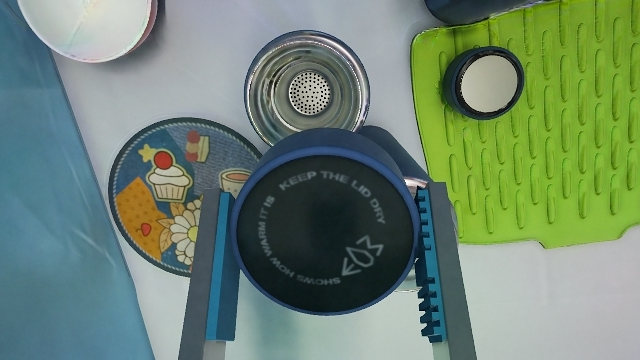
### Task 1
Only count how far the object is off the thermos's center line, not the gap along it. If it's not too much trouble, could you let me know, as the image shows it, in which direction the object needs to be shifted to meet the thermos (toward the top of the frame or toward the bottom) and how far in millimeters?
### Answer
Toward the top of the frame, 38.1 mm

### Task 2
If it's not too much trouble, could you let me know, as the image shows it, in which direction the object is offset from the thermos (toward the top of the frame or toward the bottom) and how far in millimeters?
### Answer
Toward the bottom of the frame, 38.1 mm

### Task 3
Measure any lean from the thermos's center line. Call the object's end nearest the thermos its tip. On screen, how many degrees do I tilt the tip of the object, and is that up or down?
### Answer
4°, down

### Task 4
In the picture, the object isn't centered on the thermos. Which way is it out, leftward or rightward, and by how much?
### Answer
Rightward, 10.6 mm

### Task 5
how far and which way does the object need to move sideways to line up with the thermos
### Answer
10.6 mm left

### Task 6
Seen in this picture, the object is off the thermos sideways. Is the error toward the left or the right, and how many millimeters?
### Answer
Toward the right, 10.6 mm
